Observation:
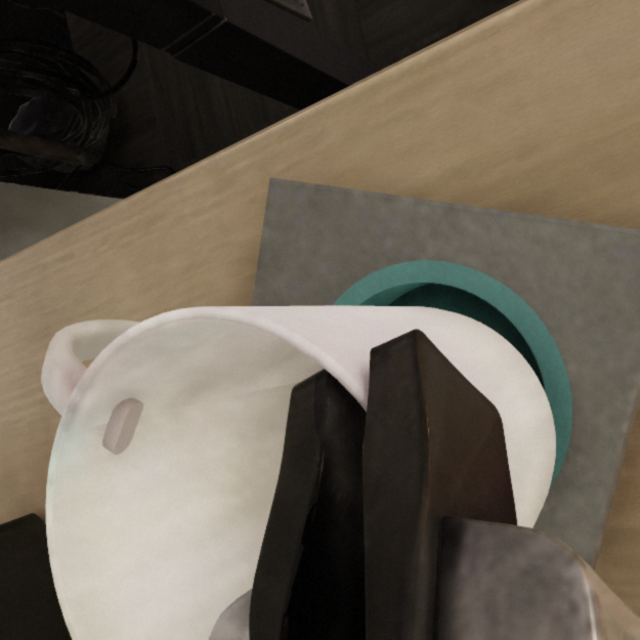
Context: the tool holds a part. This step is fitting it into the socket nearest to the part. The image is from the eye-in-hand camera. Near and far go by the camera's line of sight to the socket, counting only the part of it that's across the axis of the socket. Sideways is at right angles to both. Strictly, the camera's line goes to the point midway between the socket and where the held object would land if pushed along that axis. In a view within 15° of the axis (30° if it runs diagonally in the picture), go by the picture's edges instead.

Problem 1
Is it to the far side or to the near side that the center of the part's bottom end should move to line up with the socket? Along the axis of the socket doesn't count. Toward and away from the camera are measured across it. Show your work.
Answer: Leading end at x=425, y=432, socket at x=420, y=403
Gap along the axis ≈ 14.8 mm
Pushed straight in, it lands at x=445, y=420
Its miss has a component of 12.9 px to the near side
Scale that way ≈ 3.25 px/mm
Offset = 12.9 / 3.25 = 4.0 mm
Answer: Far side

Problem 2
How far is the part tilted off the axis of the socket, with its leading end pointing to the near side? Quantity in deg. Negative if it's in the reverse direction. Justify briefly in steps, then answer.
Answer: If it were straight, the part would be seen about 26° from end-on
It's seen about 26° from end-on
Its rear end leans 26 - 26 = 0°
Answer: 0
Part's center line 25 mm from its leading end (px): x=384, y=458
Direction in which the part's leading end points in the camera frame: [0.53, -0.07, 0.85]
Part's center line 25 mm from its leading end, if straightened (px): x=384, y=458
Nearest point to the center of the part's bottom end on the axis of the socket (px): x=399, y=414
